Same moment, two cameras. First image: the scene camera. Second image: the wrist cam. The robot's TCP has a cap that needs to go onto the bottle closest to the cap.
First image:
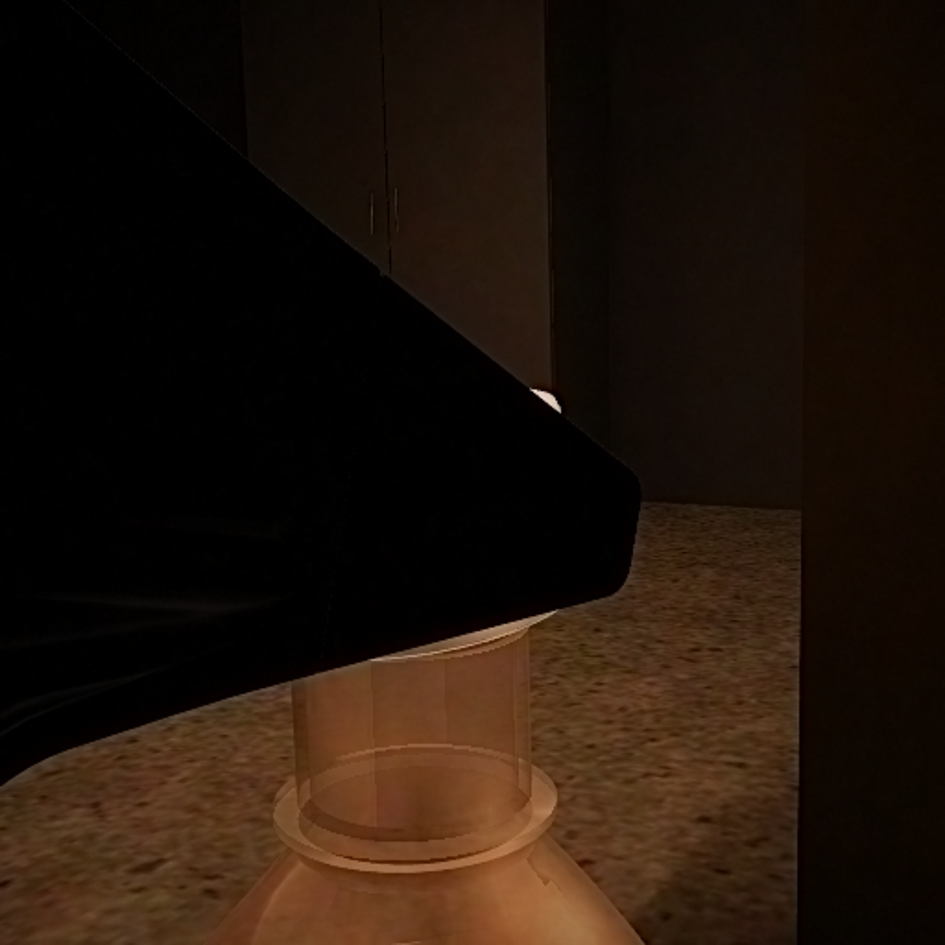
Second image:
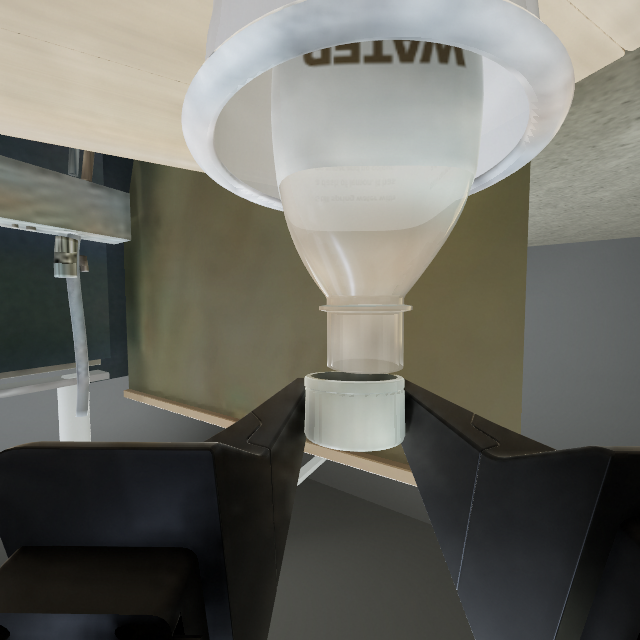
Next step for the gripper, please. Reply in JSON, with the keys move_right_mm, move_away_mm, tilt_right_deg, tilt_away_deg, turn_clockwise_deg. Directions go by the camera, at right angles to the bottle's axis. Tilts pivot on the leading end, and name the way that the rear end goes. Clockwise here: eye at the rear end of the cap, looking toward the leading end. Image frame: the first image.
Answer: {"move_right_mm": -1.4, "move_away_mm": 3.4, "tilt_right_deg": 7, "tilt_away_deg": 4, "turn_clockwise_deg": 0}
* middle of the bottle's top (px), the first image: (409, 626)
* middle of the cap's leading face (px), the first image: (422, 600)
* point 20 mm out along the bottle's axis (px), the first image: (402, 435)
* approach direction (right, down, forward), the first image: [0.03, 0.99, 0.13]
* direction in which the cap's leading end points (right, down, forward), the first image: [0.14, 0.97, 0.20]
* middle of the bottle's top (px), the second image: (364, 365)
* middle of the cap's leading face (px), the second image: (353, 375)
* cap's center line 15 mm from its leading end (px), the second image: (353, 422)
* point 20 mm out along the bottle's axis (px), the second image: (364, 424)
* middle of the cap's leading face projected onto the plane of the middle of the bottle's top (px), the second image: (353, 365)
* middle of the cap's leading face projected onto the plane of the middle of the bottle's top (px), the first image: (424, 634)
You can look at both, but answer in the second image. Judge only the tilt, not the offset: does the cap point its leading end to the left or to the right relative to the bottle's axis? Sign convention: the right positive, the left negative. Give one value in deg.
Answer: -1
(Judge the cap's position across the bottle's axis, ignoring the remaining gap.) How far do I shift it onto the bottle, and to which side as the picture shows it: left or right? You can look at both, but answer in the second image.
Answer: 4 mm to the right
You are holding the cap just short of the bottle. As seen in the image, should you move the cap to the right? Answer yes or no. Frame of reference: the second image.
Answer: Yes
